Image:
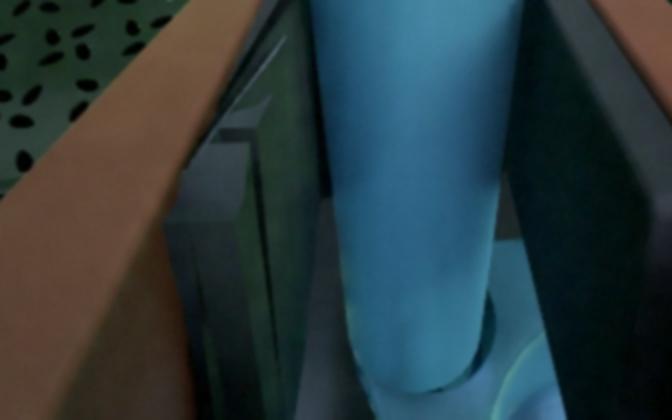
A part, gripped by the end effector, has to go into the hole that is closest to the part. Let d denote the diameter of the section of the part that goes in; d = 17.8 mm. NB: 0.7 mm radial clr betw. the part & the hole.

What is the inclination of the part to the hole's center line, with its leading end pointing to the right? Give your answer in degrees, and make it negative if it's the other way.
3
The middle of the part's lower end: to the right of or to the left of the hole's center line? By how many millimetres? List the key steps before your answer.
Leading end at [414, 330], hole at [428, 316]
Gap along the axis ≈ 7.0 mm
Pushed straight in, it lands at [413, 345]
Its miss has a component of 13.0 px to the left
Scale that way ≈ 6.93 px/mm
Offset = 13.0 / 6.93 = 1.9 mm
So: 1.9 mm left
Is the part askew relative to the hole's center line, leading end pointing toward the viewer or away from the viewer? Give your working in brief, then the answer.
Leading end at [414, 330]
30 mm back along its center line: [415, 171]
If it were straight, that would be at [420, 240]
The difference has a component of 72.5 px away from the viewer
At about 8.95 px/mm, that's 72.5 / 8.95 = 8.1 mm
Its top leans asin(8.1 / 30) = 16° that way, so its leading end points toward the viewer
So: Toward
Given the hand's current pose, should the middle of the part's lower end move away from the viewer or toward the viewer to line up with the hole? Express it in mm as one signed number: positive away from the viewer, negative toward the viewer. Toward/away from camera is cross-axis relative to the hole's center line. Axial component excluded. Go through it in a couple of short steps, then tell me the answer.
Leading end at [414, 330], hole at [428, 316]
Gap along the axis ≈ 7.0 mm
Pushed straight in, it lands at [413, 345]
Its miss has a component of 30.4 px toward the viewer
Scale that way ≈ 7.35 px/mm
Offset = 30.4 / 7.35 = 4.1 mm
So: 4.1
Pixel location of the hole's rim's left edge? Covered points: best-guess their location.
[363, 308]
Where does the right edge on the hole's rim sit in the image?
[495, 325]
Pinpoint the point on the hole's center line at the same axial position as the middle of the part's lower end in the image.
[430, 300]
